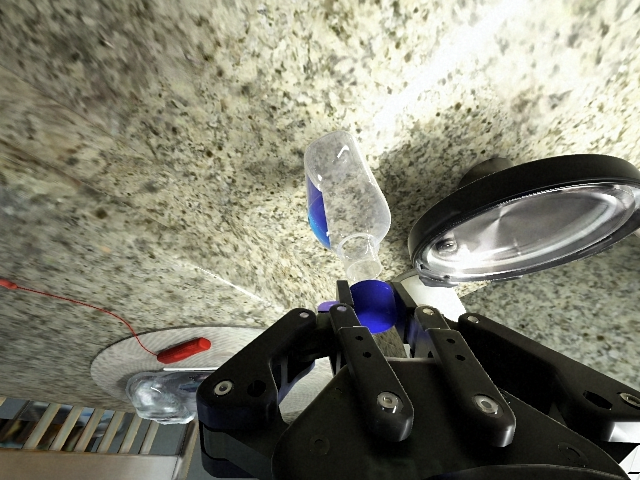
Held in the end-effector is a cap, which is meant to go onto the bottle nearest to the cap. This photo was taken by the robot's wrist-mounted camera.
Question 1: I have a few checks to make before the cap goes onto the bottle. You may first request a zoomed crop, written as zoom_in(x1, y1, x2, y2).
zoom_in(320, 240, 430, 350)
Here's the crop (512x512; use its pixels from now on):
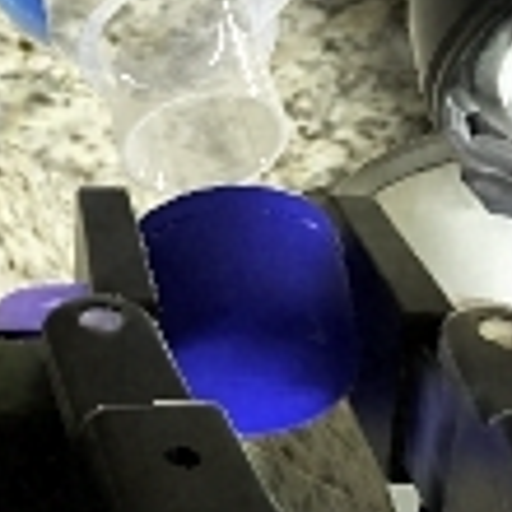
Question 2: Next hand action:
Swing the cap's back end 5 degrees to the right and 4 degrees away from the viewer, pivoting on its leading end. Shift the cap 0.6 mm to the right and 2.1 mm toward the viewer. Then push it straight on.
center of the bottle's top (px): [203, 144]
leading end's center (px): [228, 255]
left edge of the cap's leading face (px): [121, 272]
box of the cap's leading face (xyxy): [119, 183, 339, 319]
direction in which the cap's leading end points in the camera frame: [0.03, -0.64, 0.76]
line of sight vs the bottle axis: 52 degrees
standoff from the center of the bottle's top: 18.0 mm
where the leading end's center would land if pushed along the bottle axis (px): [201, 153]
